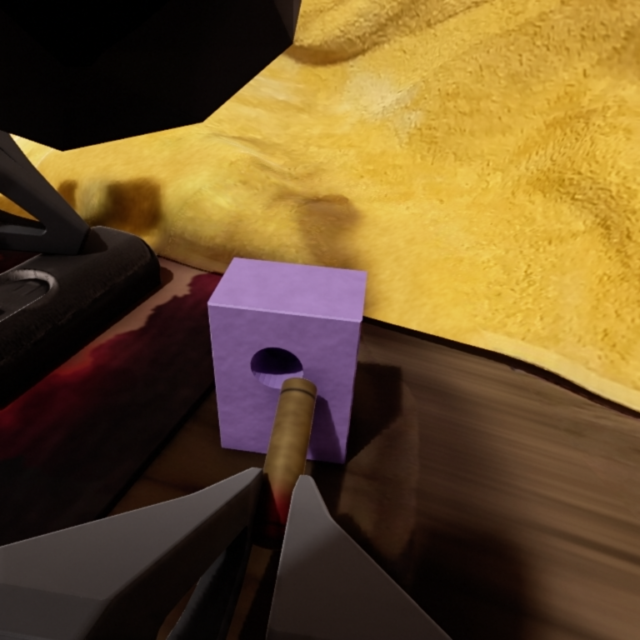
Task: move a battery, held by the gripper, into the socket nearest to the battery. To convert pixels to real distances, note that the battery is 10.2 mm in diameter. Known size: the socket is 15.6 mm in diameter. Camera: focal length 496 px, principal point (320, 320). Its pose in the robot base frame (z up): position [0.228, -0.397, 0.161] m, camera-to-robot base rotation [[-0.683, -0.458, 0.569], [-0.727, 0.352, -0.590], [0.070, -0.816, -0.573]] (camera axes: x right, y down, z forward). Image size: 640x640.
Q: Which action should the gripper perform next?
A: Swing the battery's rear end 3° left and 15° to the near side, pivoting on its leading end. Shift the battery 8 mm left. Then guide it straight in.

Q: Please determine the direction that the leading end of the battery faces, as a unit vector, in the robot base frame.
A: [0.62, -0.74, 0.26]

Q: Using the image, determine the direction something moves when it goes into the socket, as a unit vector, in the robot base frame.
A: [0.63, -0.77, 0.00]
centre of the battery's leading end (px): (300, 383)
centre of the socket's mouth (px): (276, 368)
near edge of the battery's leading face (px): (303, 373)
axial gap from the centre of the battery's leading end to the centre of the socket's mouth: 3 mm
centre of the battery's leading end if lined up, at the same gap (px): (274, 375)
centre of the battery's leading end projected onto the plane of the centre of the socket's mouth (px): (302, 376)
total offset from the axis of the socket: 8 mm
